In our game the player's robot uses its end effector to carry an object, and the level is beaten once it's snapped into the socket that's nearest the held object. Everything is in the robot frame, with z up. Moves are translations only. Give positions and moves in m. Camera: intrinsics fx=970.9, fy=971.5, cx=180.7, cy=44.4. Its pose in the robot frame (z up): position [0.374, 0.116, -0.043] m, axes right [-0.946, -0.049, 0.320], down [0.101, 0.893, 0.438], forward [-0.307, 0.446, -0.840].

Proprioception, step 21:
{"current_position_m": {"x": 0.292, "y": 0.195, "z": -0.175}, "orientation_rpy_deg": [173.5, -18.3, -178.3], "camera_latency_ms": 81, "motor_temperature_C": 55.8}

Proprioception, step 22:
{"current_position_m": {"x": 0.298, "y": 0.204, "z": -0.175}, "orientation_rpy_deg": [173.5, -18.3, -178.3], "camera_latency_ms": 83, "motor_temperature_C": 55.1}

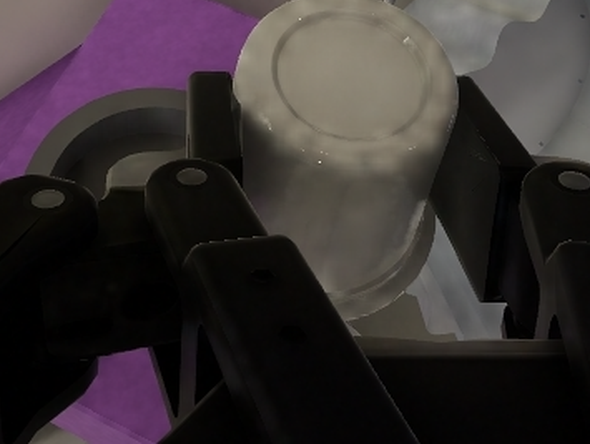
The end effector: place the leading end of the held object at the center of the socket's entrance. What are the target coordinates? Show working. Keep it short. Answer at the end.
Now at {"x": 0.298, "y": 0.204, "z": -0.175}
Move by {"x": 0.021, "y": 0.016, "z": -0.028}
x: 0.298 + 0.021 = 0.319
y: 0.204 + 0.016 = 0.220
z: -0.175 - 0.028 = -0.203
So: {"x": 0.319, "y": 0.220, "z": -0.203}
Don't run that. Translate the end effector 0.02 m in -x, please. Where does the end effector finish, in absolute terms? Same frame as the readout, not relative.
{"x": 0.278, "y": 0.204, "z": -0.175}
